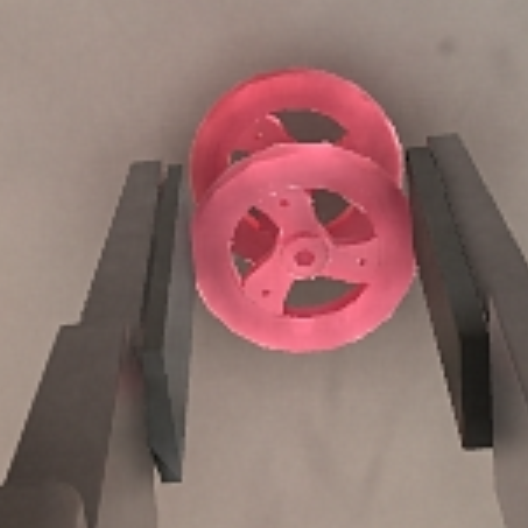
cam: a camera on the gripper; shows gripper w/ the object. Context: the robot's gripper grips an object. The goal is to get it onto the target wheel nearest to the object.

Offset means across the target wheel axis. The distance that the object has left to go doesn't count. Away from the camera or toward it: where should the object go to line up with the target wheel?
Toward it
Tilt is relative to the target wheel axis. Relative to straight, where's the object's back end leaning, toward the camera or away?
It's leaning away from the camera.
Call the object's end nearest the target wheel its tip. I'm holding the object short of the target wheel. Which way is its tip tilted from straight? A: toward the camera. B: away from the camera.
A
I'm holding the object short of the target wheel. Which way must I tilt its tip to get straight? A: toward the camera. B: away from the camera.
B
